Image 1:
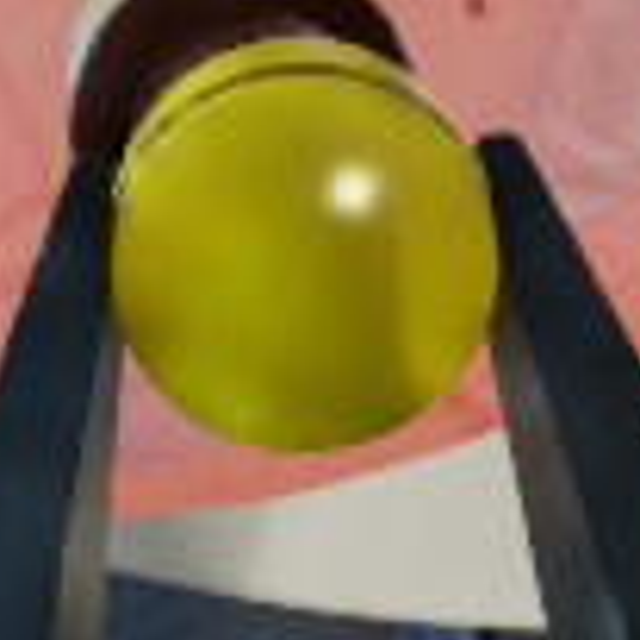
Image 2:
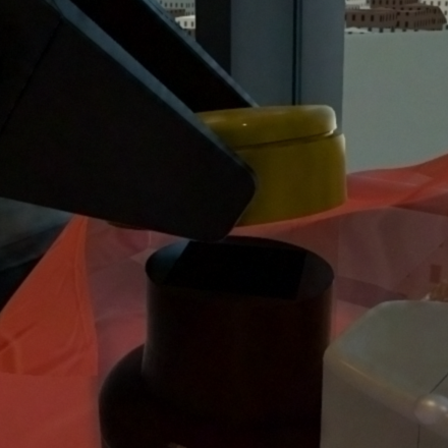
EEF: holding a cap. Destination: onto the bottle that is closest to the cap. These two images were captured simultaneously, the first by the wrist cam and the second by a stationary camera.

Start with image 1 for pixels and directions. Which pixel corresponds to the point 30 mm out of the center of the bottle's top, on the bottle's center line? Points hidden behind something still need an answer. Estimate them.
(326, 242)
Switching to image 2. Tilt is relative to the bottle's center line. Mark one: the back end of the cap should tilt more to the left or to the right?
right
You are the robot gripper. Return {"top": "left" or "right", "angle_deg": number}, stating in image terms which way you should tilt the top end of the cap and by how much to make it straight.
{"top": "right", "angle_deg": 7}
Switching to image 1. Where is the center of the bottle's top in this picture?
(277, 168)
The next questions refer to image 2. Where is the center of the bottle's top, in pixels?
(237, 266)
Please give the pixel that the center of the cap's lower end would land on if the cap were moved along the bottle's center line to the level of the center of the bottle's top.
(222, 266)
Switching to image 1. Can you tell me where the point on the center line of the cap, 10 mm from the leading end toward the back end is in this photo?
(302, 254)
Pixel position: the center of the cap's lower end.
(297, 213)
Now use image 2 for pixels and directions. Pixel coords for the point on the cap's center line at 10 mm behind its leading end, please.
(216, 147)
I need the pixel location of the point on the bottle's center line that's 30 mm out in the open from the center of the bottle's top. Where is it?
(239, 91)
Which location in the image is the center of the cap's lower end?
(222, 206)
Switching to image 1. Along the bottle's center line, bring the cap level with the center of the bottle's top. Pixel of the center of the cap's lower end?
(281, 189)
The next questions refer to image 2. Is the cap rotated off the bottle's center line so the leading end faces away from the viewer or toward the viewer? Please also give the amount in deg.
9° toward
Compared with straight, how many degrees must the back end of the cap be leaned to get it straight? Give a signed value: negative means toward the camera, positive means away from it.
-9°
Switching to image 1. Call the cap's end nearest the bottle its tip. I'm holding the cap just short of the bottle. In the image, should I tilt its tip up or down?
Down
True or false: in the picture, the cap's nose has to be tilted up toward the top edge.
False
